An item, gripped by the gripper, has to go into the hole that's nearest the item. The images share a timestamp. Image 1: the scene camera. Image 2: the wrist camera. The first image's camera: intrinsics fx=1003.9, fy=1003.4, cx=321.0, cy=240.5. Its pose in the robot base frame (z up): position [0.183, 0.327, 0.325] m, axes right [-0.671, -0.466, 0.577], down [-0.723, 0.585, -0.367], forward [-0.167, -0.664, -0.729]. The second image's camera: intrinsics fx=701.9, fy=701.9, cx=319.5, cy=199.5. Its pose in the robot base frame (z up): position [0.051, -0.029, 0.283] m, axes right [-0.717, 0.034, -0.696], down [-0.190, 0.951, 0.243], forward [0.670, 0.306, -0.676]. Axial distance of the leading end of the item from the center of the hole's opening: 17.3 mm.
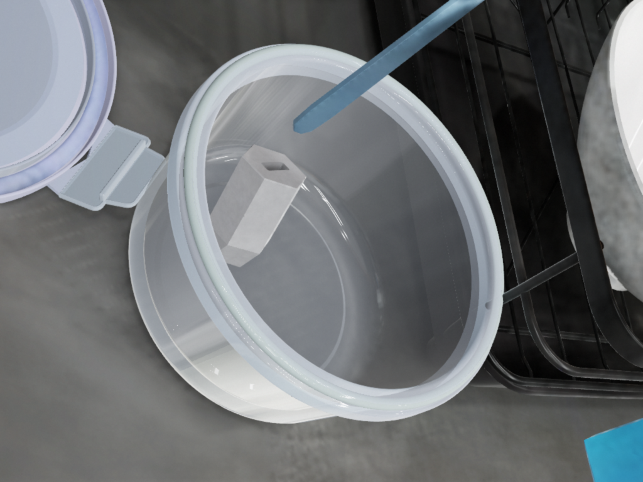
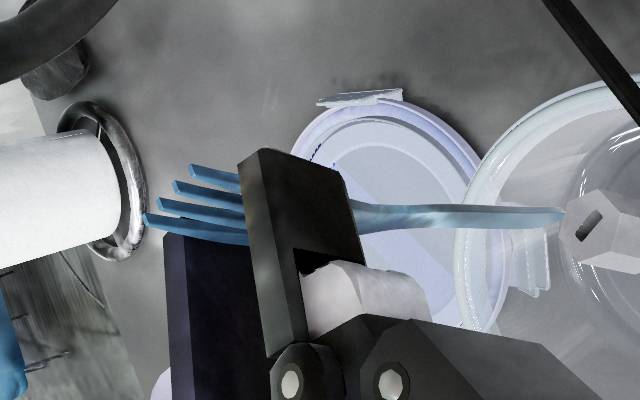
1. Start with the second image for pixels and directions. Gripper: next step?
Swing the item's back end 5° up in the image and 20° away from the camera, pivoting on its leading end. Roll it 16° counterclockwise, as seen from its back end. Then guide it straight in.
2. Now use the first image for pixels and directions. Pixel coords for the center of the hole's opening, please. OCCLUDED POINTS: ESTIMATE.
(275, 166)
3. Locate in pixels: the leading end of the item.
(296, 130)
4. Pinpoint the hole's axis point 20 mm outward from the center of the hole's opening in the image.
(298, 124)
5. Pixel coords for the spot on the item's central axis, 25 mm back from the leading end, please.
(343, 92)
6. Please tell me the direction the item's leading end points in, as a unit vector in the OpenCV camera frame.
[-0.70, 0.50, 0.51]
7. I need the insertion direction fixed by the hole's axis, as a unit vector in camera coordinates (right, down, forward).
[-0.47, 0.76, 0.46]
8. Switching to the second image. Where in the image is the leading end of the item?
(556, 217)
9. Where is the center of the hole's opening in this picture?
(588, 225)
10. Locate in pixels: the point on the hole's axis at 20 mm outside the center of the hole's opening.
(550, 216)
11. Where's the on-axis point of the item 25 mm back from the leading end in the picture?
(525, 216)
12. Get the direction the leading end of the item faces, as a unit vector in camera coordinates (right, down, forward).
[0.66, 0.03, 0.75]
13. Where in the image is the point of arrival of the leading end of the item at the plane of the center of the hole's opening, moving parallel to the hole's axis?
(589, 225)
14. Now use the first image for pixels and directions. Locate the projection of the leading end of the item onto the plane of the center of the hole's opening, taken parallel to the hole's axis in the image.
(275, 166)
